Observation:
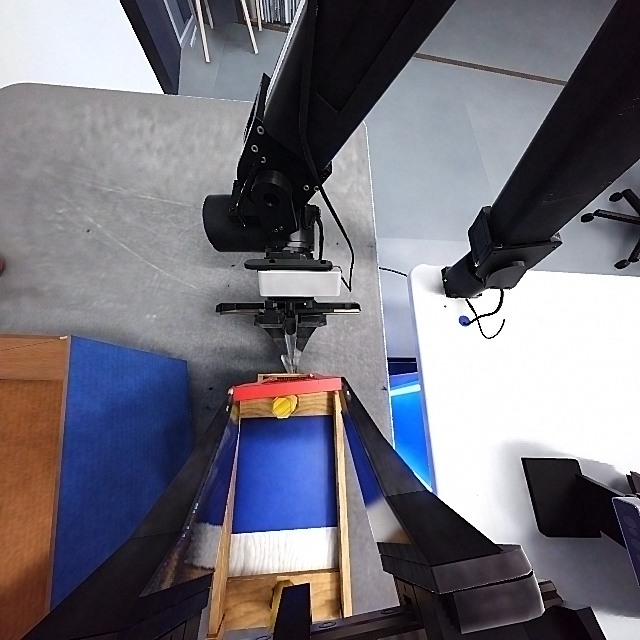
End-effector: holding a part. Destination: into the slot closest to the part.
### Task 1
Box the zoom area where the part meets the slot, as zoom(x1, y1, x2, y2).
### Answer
zoom(220, 310, 340, 430)
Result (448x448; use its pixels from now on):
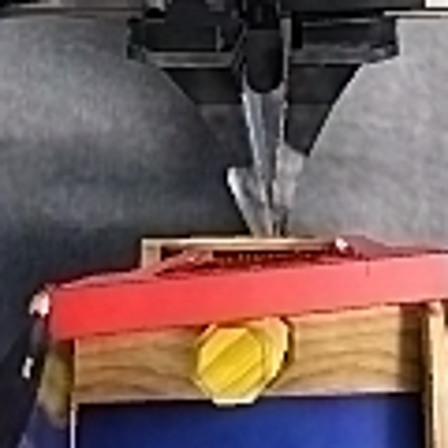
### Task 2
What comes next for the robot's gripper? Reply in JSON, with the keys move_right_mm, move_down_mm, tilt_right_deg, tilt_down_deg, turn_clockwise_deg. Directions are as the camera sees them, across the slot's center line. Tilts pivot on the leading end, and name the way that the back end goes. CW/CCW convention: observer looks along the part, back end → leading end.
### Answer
{"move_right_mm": -6.3, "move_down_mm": 1.6, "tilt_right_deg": -1, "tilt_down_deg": -5, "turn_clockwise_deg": 4}
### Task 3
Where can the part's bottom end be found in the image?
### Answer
(276, 256)
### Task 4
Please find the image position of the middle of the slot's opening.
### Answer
(254, 263)
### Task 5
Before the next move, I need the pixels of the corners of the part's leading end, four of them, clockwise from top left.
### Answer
(192, 254), (357, 239), (358, 257), (193, 273)
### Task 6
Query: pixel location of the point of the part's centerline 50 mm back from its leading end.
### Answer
(269, 269)
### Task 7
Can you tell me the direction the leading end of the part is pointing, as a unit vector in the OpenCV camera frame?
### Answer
[-0.09, 0.21, 0.97]
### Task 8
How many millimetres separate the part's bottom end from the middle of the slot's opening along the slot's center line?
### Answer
Can't tell exactly from nearly end-on: about 0 to 19 mm. A side view would help.
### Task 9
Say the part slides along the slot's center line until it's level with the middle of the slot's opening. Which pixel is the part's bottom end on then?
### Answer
(277, 257)
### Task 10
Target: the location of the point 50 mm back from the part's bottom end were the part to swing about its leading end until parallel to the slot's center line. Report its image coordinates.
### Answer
(264, 247)
